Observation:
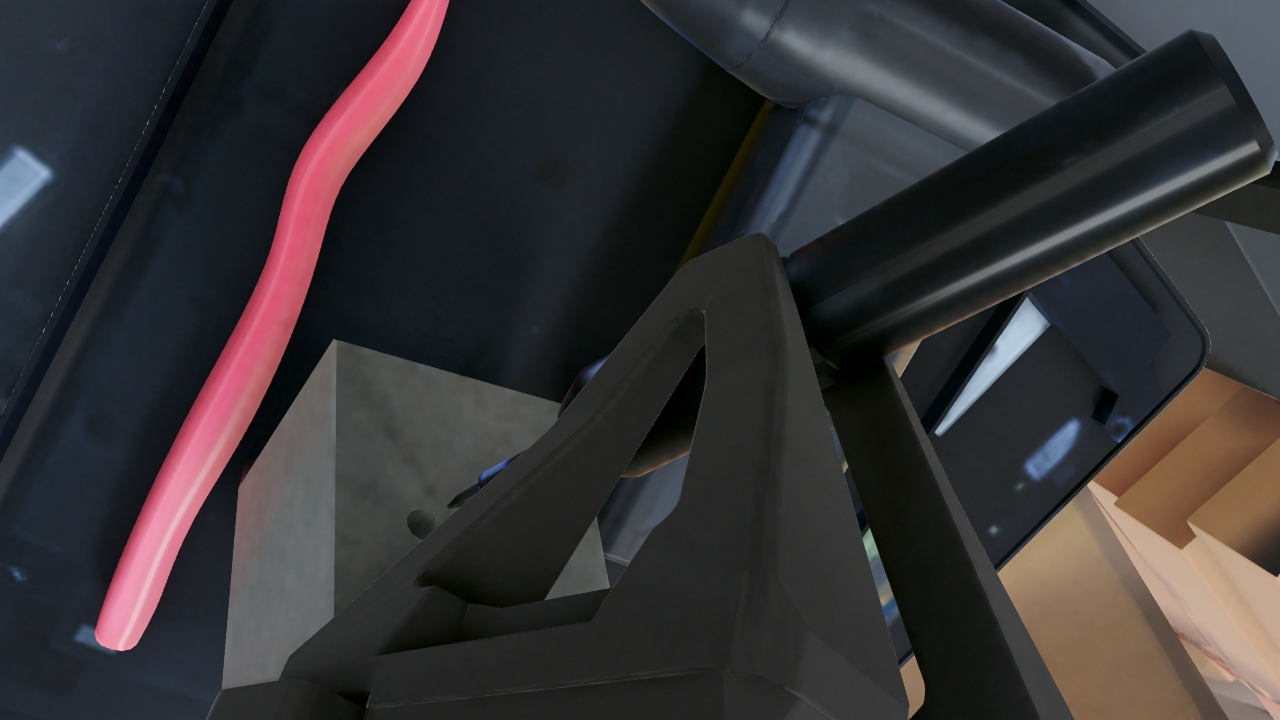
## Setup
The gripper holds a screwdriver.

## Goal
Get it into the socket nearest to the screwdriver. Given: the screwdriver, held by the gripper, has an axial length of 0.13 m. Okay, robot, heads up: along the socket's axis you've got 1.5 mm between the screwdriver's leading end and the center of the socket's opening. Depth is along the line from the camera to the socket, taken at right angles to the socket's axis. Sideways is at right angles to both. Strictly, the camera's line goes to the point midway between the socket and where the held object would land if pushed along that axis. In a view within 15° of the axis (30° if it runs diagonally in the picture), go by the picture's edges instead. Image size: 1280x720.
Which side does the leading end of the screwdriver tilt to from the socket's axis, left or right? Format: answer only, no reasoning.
left

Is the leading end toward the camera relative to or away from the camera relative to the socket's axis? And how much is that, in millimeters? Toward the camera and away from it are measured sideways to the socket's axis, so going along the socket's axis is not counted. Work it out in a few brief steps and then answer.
Leading end at (448, 506), socket at (423, 524)
Gap along the axis ≈ 1.5 mm
Pushed straight in, it lands at (444, 511)
Its miss has a component of 24.0 px away from the camera
Scale that way ≈ 4.43 px/mm
Offset = 24.0 / 4.43 = 5.4 mm
Answer: away, 5.4 mm

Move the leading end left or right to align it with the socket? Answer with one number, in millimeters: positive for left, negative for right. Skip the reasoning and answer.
+1.3
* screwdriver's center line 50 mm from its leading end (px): (675, 389)
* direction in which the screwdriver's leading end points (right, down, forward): [-0.76, 0.42, 0.49]
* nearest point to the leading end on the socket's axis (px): (427, 520)
